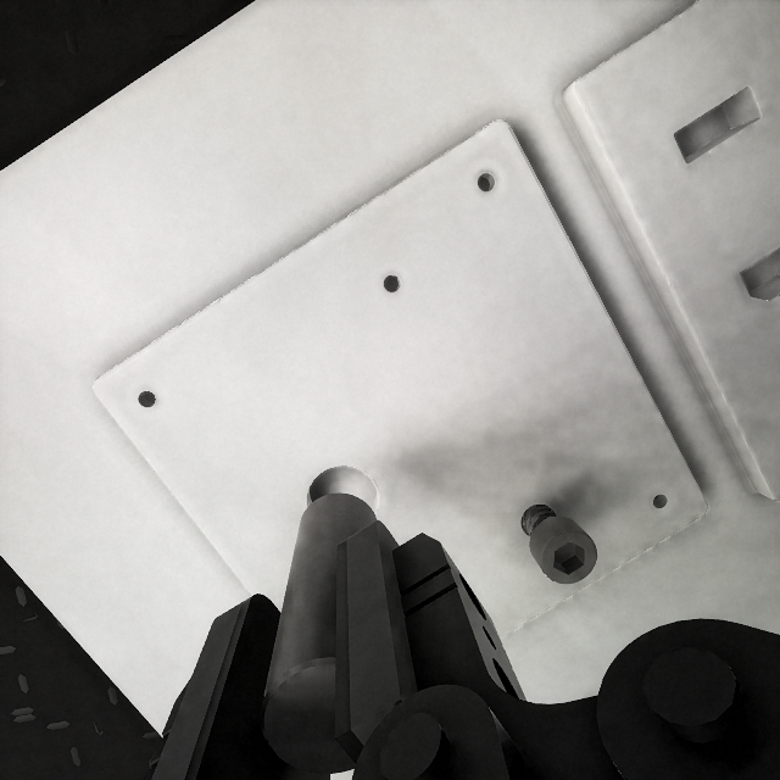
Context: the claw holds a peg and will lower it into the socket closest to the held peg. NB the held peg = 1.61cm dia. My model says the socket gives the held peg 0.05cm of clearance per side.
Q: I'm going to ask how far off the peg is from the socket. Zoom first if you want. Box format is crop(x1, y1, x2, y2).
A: crop(80, 330, 530, 780)
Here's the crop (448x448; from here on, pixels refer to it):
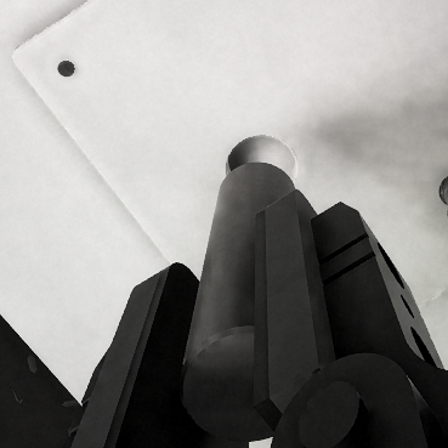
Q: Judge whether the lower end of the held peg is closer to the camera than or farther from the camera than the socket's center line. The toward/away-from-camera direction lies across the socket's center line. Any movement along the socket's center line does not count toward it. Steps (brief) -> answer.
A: Leading end at (257, 197), socket at (261, 169)
Gap along the axis ≈ 20.5 mm
Pushed straight in, it lands at (258, 160)
Its miss has a component of 8.9 px closer to the camera
Scale that way ≈ 3.88 px/mm
Offset = 8.9 / 3.88 = 2.3 mm
Answer: closer
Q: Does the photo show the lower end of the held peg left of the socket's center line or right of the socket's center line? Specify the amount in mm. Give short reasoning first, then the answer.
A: Leading end at (257, 197), socket at (261, 169)
Gap along the axis ≈ 20.5 mm
Pushed straight in, it lands at (258, 160)
Its miss has a component of 3.4 px left
Scale that way ≈ 4.13 px/mm
Offset = 3.4 / 4.13 = 0.8 mm
Answer: 0.8 mm left
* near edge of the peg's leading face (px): (258, 161)
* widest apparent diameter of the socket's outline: 71 px
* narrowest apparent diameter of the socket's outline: 66 px
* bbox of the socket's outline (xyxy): [226, 135, 296, 201]
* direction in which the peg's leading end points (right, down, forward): [-0.07, -0.21, 0.98]
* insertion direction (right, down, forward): [-0.08, -0.19, 0.98]
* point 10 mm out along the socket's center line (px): (261, 186)
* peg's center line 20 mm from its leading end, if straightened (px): (256, 249)
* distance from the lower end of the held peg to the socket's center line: 2.4 mm
